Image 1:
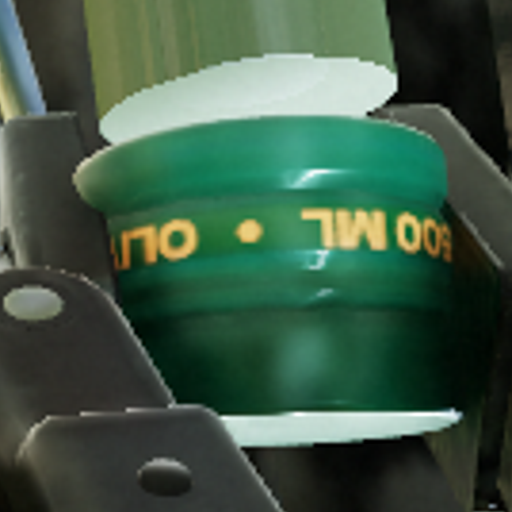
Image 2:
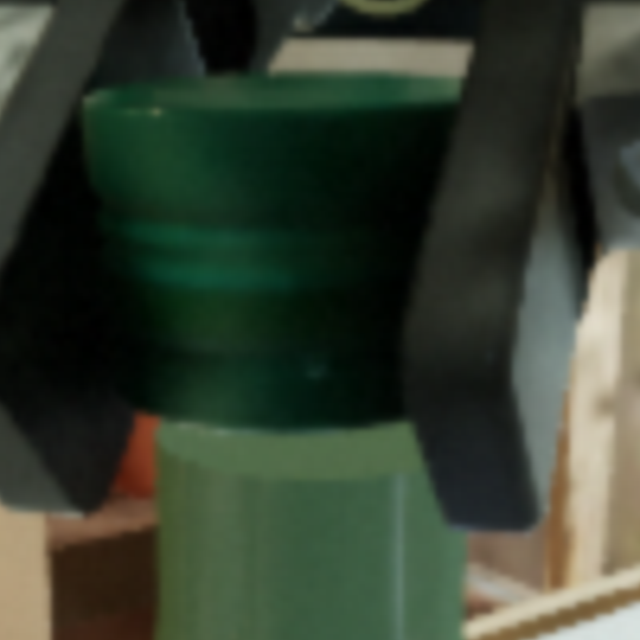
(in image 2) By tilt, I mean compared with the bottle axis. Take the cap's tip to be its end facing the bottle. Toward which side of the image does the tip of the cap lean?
Right

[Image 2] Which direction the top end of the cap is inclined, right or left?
It is inclined to the left.

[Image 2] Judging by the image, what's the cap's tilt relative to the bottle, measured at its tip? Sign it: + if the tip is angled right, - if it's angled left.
4°
